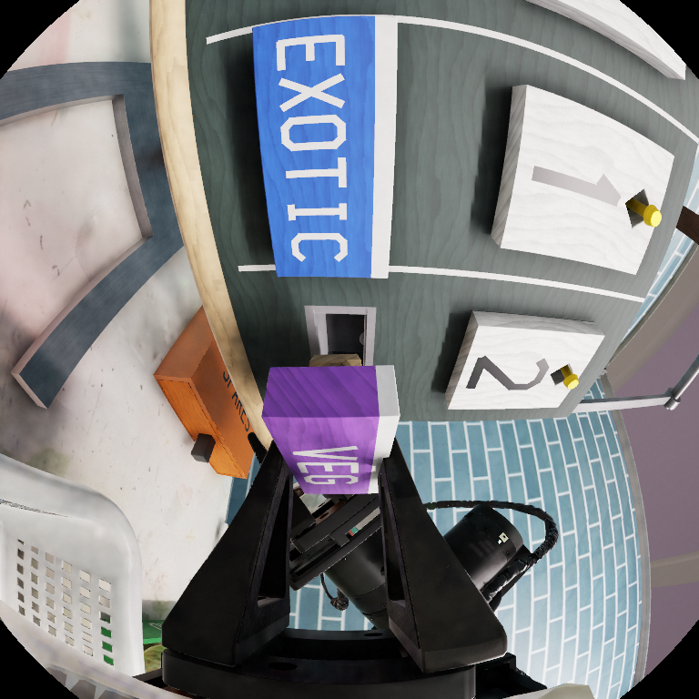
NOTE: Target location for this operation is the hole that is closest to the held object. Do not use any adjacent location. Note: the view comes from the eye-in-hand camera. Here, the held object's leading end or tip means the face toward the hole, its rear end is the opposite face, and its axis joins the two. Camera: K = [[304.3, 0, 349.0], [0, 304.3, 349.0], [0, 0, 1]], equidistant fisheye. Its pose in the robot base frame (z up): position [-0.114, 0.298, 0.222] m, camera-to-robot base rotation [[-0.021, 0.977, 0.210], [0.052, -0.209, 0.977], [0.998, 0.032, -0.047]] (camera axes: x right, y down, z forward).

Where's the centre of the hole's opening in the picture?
(341, 352)
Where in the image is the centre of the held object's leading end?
(338, 383)
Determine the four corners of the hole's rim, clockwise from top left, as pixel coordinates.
(314, 313), (366, 315), (363, 384), (322, 382)
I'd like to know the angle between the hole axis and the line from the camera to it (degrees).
44
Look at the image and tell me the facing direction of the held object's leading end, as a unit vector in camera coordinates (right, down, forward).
[-0.01, -0.75, 0.66]
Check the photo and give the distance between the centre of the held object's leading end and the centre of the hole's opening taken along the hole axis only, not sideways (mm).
16.2
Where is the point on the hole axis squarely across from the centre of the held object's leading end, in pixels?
(338, 380)
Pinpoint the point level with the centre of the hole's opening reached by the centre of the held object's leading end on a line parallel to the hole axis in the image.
(341, 355)
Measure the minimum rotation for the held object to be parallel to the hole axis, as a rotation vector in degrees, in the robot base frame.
[4, 2, -5]
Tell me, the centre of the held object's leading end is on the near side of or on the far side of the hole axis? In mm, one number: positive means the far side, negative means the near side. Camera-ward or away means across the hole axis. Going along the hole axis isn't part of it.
1.9
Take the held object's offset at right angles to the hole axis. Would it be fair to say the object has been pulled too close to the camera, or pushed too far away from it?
pushed
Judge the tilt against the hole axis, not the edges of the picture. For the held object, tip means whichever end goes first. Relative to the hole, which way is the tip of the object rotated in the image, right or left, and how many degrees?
Left, 5 degrees
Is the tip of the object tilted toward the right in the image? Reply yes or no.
no
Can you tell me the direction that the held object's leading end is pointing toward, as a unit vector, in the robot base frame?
[-0.59, 0.80, -0.07]
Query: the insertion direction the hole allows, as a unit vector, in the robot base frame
[-0.52, 0.86, 0.01]
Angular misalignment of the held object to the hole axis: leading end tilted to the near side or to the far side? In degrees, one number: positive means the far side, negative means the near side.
-5
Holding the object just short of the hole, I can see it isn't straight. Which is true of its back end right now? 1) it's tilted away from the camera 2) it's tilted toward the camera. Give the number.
1
